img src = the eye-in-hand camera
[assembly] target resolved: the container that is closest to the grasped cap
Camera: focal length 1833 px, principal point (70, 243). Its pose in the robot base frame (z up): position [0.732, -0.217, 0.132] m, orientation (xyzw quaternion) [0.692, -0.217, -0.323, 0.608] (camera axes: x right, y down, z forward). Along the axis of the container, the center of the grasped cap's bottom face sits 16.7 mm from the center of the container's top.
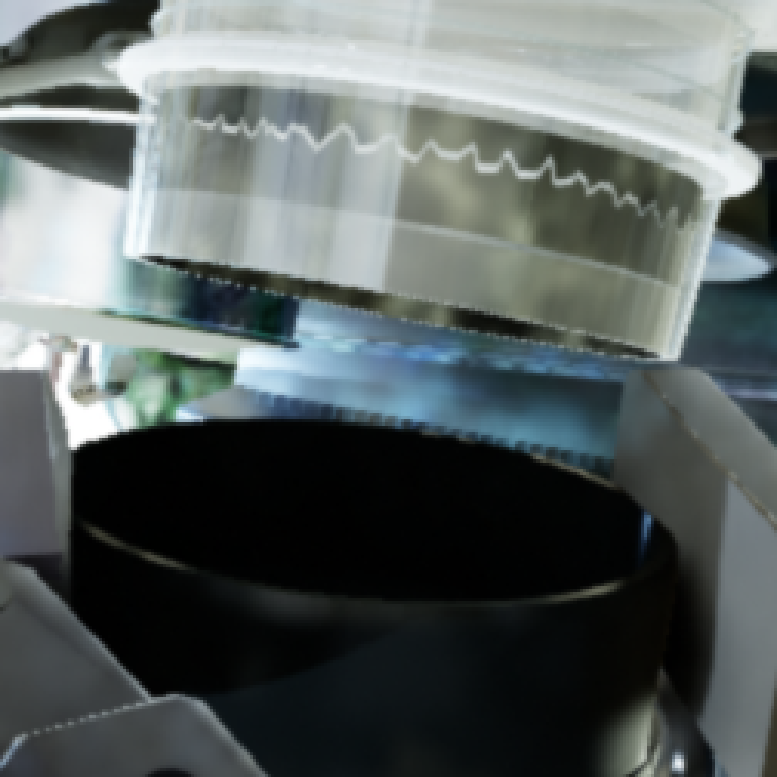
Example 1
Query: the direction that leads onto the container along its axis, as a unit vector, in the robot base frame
[0.00, 0.00, -1.00]
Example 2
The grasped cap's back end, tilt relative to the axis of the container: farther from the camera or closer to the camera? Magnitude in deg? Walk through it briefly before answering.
If it were straight, the grasped cap would be seen about 93° from end-on
It's seen about 106° from end-on
Its back end leans 106 - 93 = 13° farther from the camera, so its leading end points closer to the camera
=> farther, 13°
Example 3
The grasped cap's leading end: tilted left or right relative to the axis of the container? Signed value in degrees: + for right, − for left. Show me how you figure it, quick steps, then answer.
Leading end at (352, 497)
10 mm back along its center line: (343, 606)
If it were straight, that would be at (332, 611)
The difference has a component of 10.4 px right
At about 11.61 px/mm, that's 10.4 / 11.61 = 0.9 mm
Its back end leans asin(0.9 / 10) = 5° that way, so its leading end points left
=> -5
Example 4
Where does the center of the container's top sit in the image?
(392, 310)
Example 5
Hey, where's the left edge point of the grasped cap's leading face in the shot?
(46, 463)
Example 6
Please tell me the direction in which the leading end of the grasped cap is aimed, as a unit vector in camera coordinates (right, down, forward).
[0.05, -0.99, -0.16]
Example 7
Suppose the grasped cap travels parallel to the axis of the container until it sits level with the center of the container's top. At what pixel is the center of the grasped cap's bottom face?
(385, 309)
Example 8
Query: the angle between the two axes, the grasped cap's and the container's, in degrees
14°
